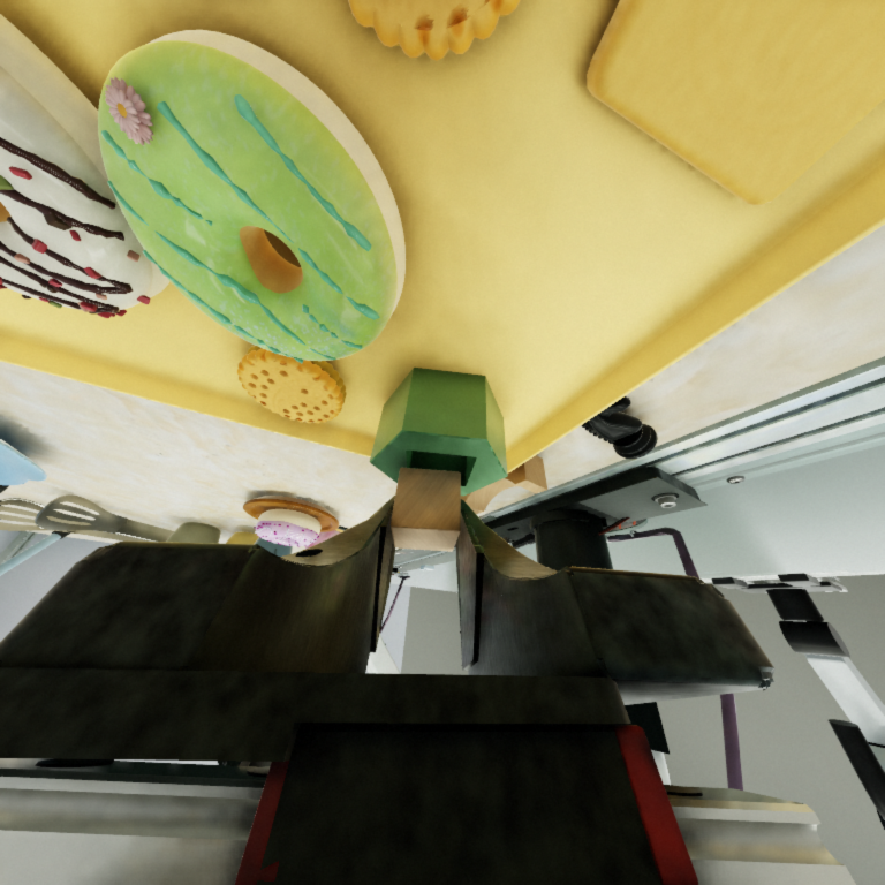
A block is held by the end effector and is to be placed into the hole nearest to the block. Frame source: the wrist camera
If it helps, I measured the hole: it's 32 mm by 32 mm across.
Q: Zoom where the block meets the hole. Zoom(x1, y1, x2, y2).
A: zoom(360, 420, 500, 560)
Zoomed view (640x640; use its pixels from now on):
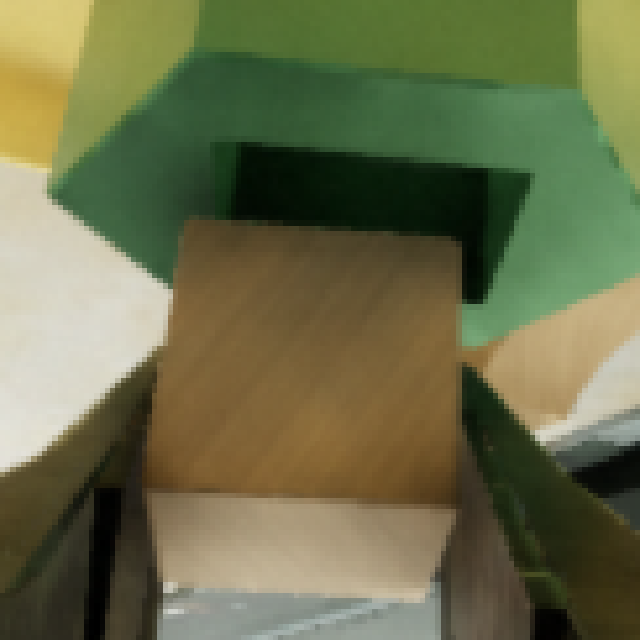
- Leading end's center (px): (317, 293)
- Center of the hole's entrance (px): (361, 230)
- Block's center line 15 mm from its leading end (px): (307, 415)
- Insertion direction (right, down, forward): [0.07, -0.83, 0.55]
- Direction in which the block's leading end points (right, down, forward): [0.04, -0.78, 0.62]
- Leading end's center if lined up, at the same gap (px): (359, 253)
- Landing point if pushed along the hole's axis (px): (319, 271)
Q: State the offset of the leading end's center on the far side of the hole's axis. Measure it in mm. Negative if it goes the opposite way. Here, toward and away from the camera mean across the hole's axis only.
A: 11
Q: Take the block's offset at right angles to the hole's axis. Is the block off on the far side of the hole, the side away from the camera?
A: Yes
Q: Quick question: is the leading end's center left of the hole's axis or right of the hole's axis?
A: Left
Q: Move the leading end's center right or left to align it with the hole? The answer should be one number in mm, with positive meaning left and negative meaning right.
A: -4
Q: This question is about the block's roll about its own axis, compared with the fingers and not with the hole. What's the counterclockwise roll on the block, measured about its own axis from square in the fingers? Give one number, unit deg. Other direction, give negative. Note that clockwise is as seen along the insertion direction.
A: -1
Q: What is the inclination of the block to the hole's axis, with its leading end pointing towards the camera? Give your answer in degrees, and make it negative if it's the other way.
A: -5
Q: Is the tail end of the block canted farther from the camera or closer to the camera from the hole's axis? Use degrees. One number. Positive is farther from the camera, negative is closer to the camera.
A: -5
